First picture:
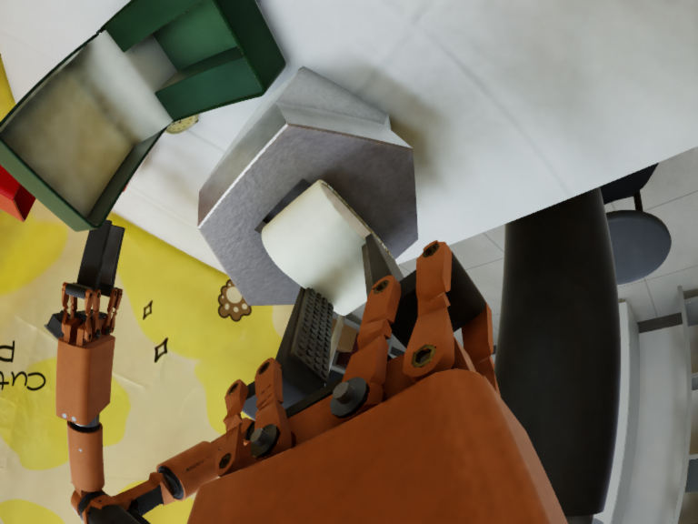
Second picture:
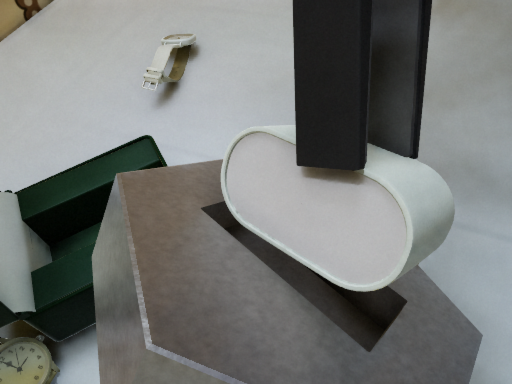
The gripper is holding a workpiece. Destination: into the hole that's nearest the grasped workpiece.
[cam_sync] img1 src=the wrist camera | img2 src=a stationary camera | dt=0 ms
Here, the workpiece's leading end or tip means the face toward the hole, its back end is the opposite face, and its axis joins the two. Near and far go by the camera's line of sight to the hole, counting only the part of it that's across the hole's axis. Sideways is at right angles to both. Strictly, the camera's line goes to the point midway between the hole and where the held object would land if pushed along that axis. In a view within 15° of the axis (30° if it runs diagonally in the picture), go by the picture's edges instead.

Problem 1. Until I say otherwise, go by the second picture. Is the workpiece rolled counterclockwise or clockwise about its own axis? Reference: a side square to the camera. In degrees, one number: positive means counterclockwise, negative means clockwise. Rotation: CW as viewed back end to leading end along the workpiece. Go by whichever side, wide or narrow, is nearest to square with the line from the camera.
-25
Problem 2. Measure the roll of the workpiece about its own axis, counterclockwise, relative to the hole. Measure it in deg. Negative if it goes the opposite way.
-5
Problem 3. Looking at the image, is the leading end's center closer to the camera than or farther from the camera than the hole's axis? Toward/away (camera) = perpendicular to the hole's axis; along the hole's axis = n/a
farther
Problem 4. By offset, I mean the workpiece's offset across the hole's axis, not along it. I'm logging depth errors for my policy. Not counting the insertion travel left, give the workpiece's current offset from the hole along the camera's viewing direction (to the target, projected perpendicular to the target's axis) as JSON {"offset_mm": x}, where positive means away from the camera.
{"offset_mm": 4.6}
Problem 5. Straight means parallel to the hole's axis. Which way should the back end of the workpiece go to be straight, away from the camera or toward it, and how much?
Toward the camera, 2 degrees.
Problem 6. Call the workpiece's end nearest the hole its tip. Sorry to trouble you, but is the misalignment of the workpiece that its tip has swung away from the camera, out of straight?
No
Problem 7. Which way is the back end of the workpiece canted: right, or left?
It's canted left.
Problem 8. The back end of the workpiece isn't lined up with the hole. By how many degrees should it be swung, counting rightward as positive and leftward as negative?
+11°
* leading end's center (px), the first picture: (329, 234)
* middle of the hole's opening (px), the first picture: (322, 233)
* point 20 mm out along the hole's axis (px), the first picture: (331, 254)
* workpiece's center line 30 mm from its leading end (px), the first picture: (338, 262)
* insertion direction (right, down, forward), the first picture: [-0.33, -0.66, 0.68]
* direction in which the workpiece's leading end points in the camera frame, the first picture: [-0.20, -0.58, 0.79]
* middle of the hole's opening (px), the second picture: (305, 255)
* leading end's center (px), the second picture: (317, 241)
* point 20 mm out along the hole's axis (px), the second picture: (329, 213)
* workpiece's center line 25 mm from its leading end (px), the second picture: (337, 182)
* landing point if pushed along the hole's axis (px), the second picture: (311, 251)
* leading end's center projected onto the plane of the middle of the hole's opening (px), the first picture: (327, 228)
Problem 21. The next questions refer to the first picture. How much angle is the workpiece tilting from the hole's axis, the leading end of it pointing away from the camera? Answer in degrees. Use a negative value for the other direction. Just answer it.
10
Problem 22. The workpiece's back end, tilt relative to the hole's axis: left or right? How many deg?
left, 5°
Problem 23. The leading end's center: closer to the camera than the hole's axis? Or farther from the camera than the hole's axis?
closer
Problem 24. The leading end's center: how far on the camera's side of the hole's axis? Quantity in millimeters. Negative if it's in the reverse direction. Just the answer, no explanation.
1.9
